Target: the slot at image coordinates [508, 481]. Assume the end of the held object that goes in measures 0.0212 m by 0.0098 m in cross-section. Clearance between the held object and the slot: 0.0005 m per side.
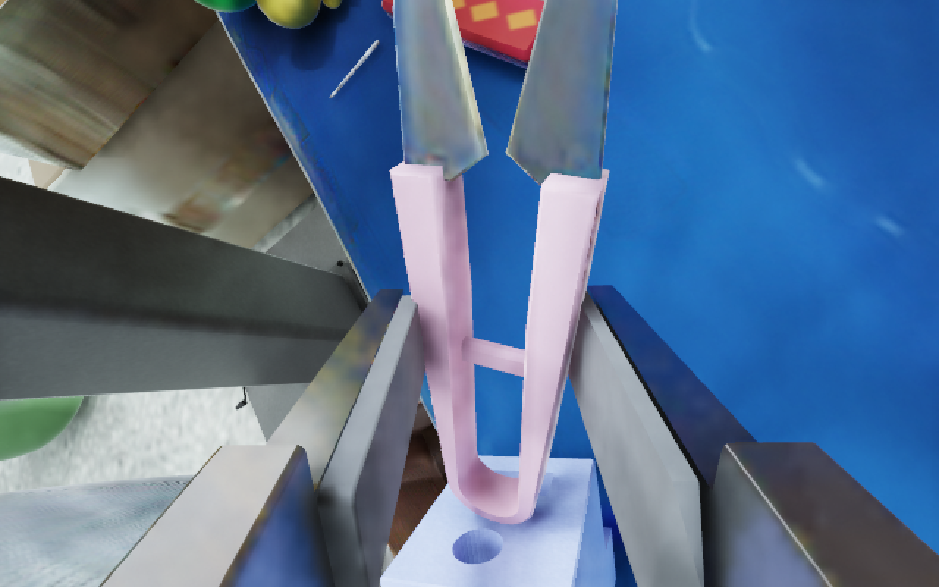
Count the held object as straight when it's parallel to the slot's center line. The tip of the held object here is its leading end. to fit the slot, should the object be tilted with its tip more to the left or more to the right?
right
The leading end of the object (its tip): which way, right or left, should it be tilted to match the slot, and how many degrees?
Right, 5.5°
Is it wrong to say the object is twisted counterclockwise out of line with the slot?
Yes
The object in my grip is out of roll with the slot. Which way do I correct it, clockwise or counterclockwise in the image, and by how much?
Counterclockwise, by 5.4°.
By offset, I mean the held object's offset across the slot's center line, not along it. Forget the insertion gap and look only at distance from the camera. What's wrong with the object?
Too close to the camera.
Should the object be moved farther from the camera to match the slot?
Yes
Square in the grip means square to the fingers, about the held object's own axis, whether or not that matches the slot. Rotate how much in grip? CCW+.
+22.0°
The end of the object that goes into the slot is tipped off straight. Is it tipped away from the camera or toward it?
away
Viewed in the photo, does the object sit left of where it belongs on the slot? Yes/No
Yes
